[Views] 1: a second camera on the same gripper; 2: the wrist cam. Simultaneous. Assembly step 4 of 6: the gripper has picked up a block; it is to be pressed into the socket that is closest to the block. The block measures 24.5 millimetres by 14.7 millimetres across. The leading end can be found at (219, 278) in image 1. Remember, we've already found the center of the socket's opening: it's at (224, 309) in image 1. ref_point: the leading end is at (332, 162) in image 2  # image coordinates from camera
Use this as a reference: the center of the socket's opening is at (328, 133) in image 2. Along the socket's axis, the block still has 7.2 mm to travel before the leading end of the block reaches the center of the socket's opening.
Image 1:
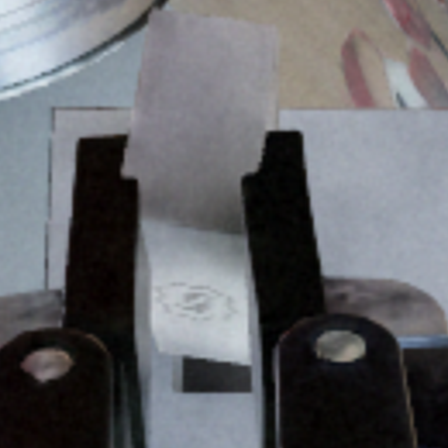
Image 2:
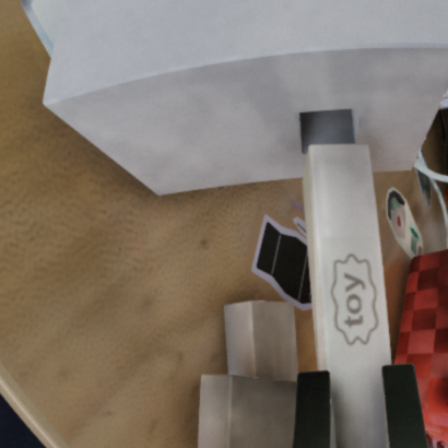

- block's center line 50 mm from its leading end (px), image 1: (206, 182)
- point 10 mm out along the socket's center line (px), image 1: (222, 294)
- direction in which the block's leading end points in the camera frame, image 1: [0.00, 0.31, 0.95]
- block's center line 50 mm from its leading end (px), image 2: (350, 354)
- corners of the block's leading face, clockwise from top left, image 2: (308, 143), (369, 142), (352, 177), (301, 179)
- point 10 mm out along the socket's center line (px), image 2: (331, 167)
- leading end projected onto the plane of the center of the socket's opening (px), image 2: (330, 137)
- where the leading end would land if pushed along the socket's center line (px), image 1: (220, 289)
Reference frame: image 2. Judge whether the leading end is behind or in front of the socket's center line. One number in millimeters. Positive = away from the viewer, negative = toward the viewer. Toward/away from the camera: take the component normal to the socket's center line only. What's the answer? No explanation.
3
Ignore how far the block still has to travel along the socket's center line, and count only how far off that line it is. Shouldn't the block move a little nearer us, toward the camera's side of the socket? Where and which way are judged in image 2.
Yes
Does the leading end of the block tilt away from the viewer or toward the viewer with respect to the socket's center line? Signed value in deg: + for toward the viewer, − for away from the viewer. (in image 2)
0
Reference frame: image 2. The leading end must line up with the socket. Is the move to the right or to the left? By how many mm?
left, 1 mm
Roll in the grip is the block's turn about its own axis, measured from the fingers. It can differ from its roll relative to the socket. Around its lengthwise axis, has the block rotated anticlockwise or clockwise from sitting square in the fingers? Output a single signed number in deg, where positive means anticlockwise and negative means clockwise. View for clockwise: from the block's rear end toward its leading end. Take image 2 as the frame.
-11
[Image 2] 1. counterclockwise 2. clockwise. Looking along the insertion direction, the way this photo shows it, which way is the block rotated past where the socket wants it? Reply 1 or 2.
2
